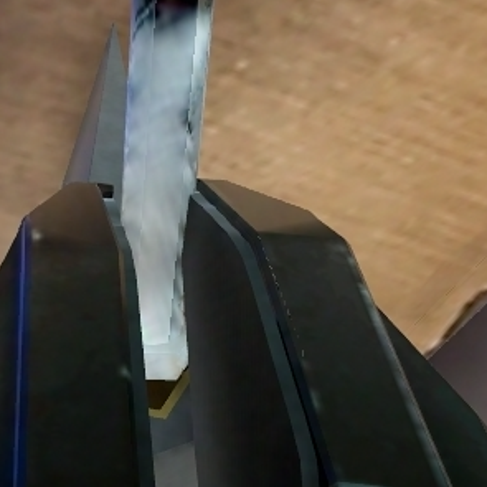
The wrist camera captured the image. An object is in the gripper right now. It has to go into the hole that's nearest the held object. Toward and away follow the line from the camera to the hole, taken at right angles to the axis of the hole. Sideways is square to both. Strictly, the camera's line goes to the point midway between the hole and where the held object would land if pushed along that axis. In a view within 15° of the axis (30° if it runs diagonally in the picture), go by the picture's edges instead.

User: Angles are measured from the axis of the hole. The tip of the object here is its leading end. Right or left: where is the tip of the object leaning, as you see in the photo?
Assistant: right
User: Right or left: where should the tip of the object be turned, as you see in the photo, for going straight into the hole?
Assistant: left
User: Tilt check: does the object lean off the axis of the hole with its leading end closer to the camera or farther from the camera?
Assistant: Closer
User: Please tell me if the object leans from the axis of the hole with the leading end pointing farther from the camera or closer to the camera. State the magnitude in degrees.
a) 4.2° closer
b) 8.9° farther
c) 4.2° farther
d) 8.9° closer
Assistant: a
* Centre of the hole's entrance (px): (124, 354)
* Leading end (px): (147, 350)
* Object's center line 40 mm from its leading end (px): (170, 28)
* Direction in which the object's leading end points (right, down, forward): [0.00, 0.86, 0.52]
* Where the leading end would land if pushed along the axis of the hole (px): (142, 360)
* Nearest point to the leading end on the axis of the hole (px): (128, 345)
